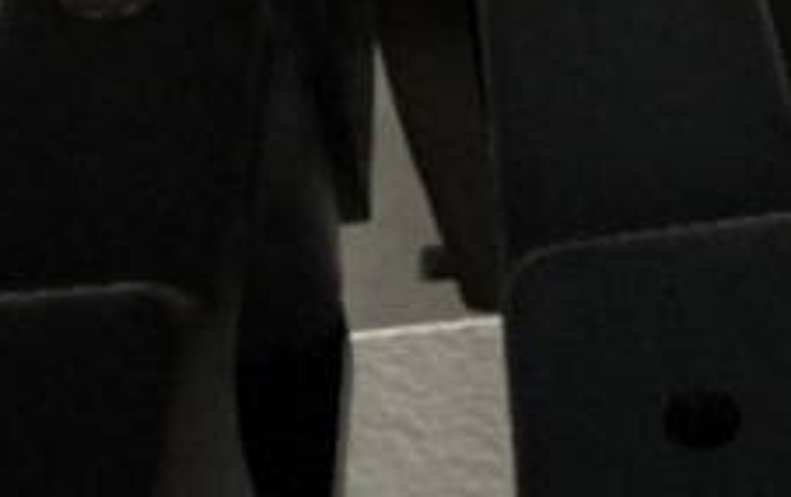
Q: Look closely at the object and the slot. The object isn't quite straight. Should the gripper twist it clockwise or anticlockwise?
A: anticlockwise

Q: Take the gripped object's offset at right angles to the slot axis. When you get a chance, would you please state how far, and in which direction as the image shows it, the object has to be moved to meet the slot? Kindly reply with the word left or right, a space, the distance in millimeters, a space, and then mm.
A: left 1.1 mm

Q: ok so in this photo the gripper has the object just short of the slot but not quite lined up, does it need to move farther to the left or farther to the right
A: farther to the left

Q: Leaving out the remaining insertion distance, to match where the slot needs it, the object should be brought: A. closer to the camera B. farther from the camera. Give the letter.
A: B

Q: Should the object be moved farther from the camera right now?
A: Yes

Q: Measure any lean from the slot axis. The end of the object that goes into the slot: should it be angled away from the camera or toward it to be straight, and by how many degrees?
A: Toward the camera, 8°

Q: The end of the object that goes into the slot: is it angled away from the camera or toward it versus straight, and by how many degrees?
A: Away from the camera, 8°
